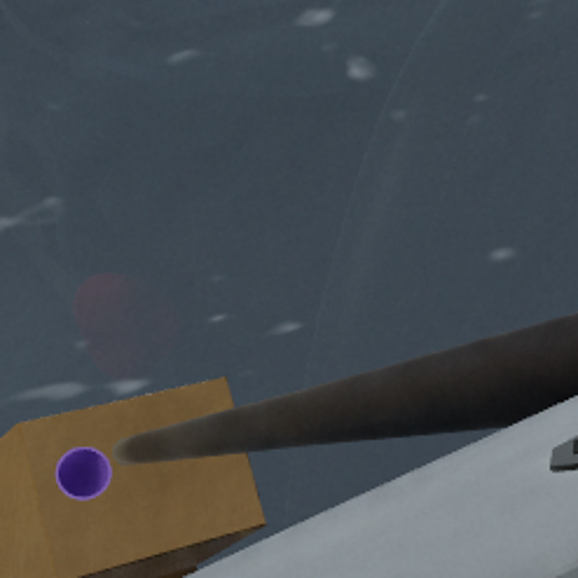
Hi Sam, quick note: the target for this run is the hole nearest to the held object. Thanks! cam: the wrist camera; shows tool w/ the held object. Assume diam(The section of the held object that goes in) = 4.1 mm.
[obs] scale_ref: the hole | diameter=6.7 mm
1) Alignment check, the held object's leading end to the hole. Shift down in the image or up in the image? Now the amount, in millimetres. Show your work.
Leading end at (124, 451), hole at (83, 473)
Gap along the axis ≈ 24.2 mm
Pushed straight in, it lands at (65, 495)
Its miss has a component of 25.6 px down in the image
Scale that way ≈ 7.18 px/mm
Offset = 25.6 / 7.18 = 3.6 mm
Final answer: Up, 3.6 mm
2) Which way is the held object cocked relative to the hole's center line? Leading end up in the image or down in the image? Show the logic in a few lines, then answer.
Leading end at (124, 451)
50 mm back along its center line: (238, 430)
If it were straight, that would be at (277, 338)
The difference has a component of 94.4 px down in the image
At about 8.79 px/mm, that's 94.4 / 8.79 = 10.7 mm
Its rear end leans asin(10.7 / 50) = 12° that way, so its leading end points up in the image
Final answer: Up
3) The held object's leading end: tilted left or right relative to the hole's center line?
Right
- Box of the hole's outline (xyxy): [58, 449, 108, 496]
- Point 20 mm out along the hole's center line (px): (132, 436)
